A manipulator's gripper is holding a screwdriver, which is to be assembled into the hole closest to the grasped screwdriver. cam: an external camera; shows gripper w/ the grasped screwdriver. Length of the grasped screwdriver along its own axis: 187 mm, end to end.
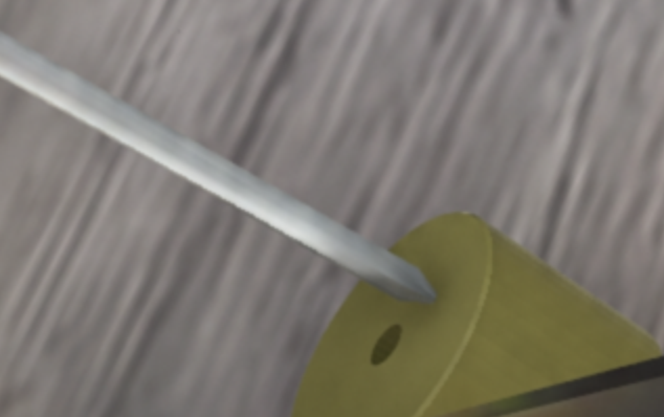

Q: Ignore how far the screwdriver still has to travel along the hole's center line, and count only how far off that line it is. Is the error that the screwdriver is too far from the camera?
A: No

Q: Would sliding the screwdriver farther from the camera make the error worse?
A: No

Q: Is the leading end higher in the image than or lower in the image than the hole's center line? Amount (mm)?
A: 8.4 mm higher

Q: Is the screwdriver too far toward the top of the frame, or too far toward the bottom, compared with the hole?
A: Too far toward the top

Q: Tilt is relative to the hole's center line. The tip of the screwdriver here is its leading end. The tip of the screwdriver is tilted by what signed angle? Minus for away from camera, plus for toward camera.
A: +6.5°

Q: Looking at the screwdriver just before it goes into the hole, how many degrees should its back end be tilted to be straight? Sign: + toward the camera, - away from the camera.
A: +6.5°
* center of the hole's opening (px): [386, 344]
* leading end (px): [434, 299]
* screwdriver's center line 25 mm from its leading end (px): [270, 206]
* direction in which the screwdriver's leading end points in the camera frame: [0.83, 0.48, 0.28]

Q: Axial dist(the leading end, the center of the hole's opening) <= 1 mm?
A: yes
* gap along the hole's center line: 0.7 mm
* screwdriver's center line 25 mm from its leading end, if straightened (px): [283, 198]
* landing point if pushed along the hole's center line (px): [438, 302]
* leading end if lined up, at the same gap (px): [381, 341]
